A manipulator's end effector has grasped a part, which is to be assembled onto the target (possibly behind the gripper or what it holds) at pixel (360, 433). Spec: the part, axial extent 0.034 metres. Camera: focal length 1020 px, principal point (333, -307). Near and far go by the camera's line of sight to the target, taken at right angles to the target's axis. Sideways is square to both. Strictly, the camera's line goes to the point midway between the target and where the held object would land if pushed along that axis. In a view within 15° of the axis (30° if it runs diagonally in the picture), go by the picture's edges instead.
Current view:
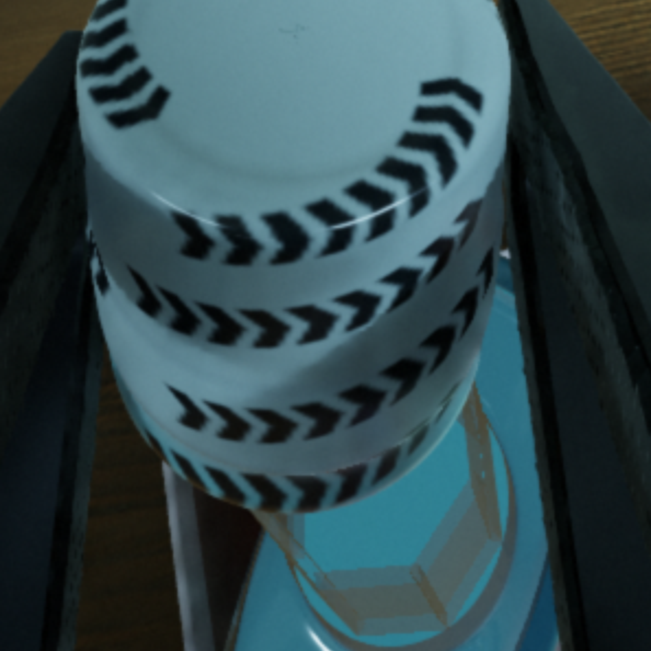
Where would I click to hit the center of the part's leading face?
(297, 300)
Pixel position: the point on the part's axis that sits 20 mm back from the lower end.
(295, 153)
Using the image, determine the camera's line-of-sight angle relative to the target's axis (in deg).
17°
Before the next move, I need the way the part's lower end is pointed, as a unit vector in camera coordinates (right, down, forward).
[-0.01, 0.87, 0.49]
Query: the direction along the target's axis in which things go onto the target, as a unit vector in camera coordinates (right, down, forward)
[0.18, 0.76, 0.63]
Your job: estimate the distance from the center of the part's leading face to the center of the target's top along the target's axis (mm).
31 mm
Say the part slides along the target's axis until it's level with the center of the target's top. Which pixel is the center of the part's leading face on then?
(355, 410)
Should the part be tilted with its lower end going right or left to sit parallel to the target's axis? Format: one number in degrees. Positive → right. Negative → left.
15
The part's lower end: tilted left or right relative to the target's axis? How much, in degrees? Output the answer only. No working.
left, 15°
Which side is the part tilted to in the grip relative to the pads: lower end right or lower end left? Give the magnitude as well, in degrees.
0°
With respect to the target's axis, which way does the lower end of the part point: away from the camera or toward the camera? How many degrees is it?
toward, 3°
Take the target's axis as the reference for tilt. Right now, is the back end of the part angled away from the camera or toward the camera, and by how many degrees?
Away from the camera, 3 degrees
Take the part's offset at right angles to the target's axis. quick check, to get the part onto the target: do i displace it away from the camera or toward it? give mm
toward the camera, 2 mm
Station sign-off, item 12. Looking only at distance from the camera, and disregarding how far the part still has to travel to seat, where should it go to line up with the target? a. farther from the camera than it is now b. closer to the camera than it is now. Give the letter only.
b
